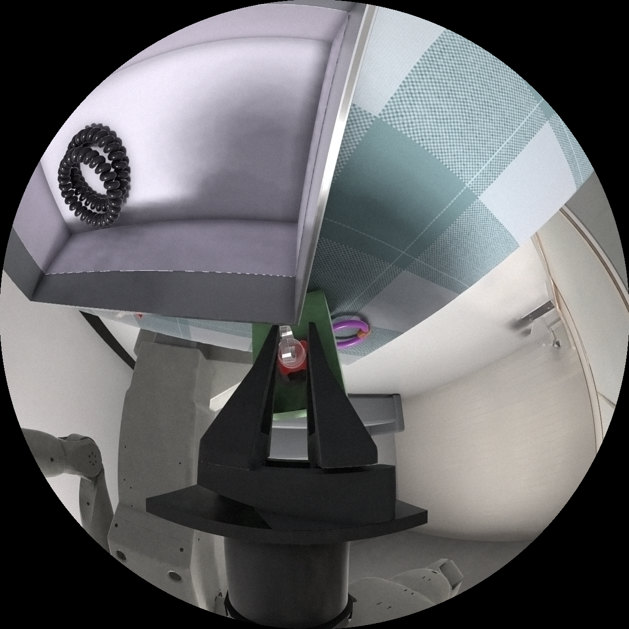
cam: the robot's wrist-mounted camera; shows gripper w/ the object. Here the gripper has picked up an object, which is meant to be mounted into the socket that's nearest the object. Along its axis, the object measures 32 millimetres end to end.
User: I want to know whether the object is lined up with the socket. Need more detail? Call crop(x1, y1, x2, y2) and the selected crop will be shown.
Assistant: crop(240, 320, 340, 420)
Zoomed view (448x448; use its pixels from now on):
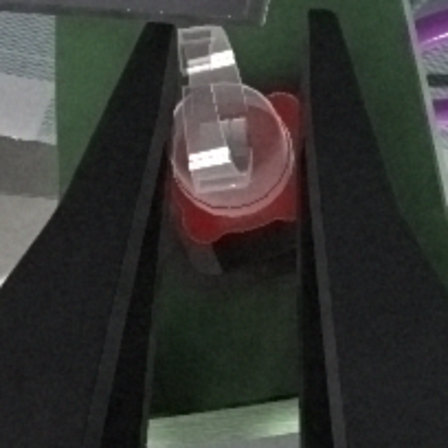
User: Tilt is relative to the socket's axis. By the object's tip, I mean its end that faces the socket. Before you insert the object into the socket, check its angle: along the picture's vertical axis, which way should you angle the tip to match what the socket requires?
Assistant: Down
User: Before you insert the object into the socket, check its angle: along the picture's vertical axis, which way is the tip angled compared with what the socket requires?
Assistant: Up
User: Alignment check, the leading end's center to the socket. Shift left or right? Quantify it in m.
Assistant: 0.0004 m right
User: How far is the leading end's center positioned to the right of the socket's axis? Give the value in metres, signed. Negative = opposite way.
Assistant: -0.0004
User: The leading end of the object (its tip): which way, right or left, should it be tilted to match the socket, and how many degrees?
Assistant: Right, 9°
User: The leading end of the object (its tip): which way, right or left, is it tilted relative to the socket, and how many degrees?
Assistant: Left, 9°
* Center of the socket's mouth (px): (249, 177)
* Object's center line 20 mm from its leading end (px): (214, 114)
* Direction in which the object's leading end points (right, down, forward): [0.06, 0.49, 0.87]
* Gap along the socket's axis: 0.0042 m
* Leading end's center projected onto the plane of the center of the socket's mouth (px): (246, 176)
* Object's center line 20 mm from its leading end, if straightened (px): (191, 109)
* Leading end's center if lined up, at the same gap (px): (241, 167)
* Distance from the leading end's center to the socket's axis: 0.0005 m
